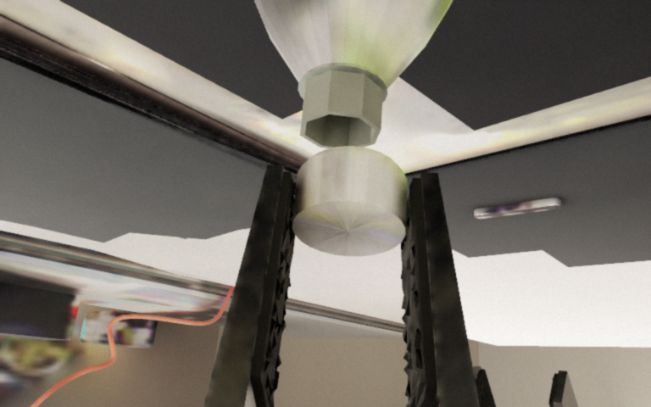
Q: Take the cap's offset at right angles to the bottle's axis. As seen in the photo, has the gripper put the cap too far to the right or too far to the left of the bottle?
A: It has put it too far to the right.
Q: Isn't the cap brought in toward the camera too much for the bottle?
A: Yes
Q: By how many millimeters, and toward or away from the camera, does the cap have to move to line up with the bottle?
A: 4.0 mm away from the camera.
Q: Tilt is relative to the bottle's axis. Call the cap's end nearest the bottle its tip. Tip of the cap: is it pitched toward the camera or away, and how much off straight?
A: Away, 12.3°
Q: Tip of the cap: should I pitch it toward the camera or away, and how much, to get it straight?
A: Toward, 12.3°
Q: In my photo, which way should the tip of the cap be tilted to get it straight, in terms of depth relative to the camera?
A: Toward the camera
